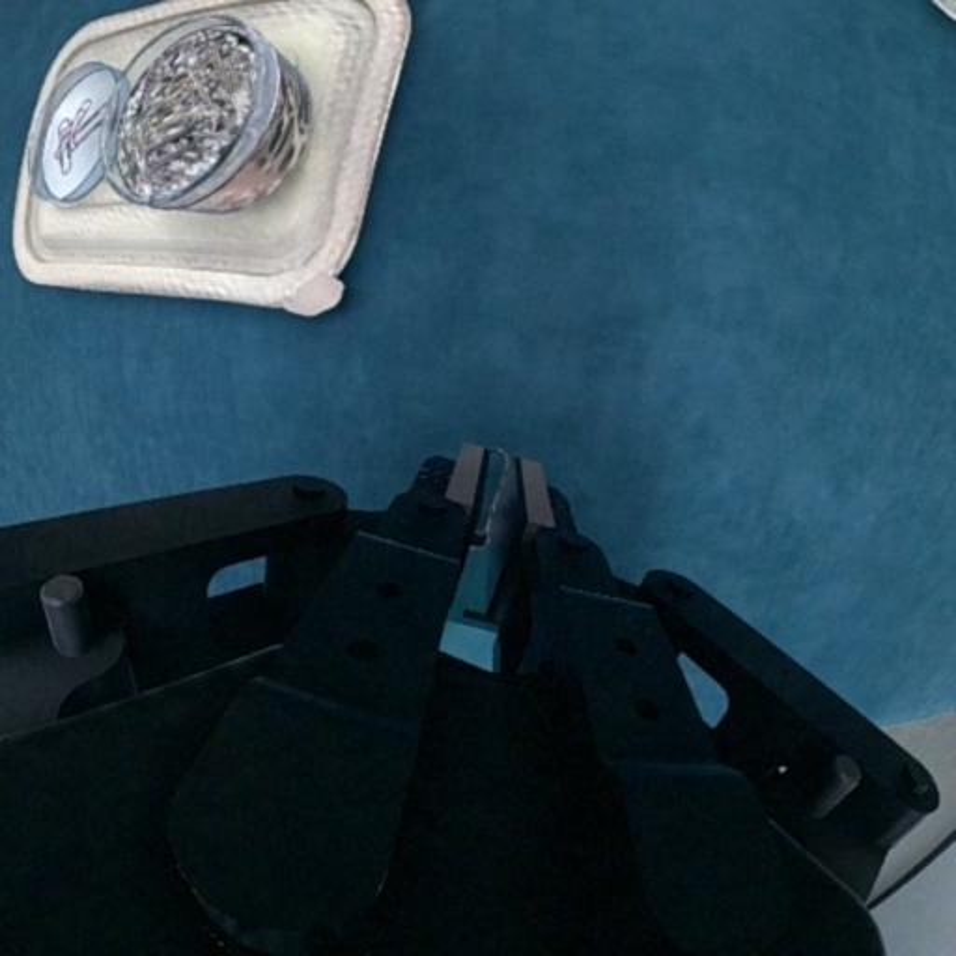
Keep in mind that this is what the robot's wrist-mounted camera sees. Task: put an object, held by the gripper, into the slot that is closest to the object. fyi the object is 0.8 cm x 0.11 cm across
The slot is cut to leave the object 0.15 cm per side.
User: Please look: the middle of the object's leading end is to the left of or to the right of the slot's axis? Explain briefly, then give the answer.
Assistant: Leading end at (471, 550), slot at (481, 617)
Gap along the axis ≈ 20.4 mm
Pushed straight in, it lands at (453, 609)
Its miss has a component of 29.1 px left
Scale that way ≈ 3.54 px/mm
Offset = 29.1 / 3.54 = 8.2 mm
Final answer: Left
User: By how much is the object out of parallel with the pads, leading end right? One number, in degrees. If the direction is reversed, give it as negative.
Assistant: 0
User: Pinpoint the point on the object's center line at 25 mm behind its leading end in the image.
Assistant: (497, 461)
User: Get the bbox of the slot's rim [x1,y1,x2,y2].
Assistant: [462, 609, 500, 625]
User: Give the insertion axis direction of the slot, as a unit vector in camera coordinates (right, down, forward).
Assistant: [-0.26, 0.89, 0.37]
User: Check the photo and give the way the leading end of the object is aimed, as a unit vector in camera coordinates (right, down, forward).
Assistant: [-0.26, 0.92, 0.30]
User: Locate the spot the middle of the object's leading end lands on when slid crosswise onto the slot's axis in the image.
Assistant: (501, 558)
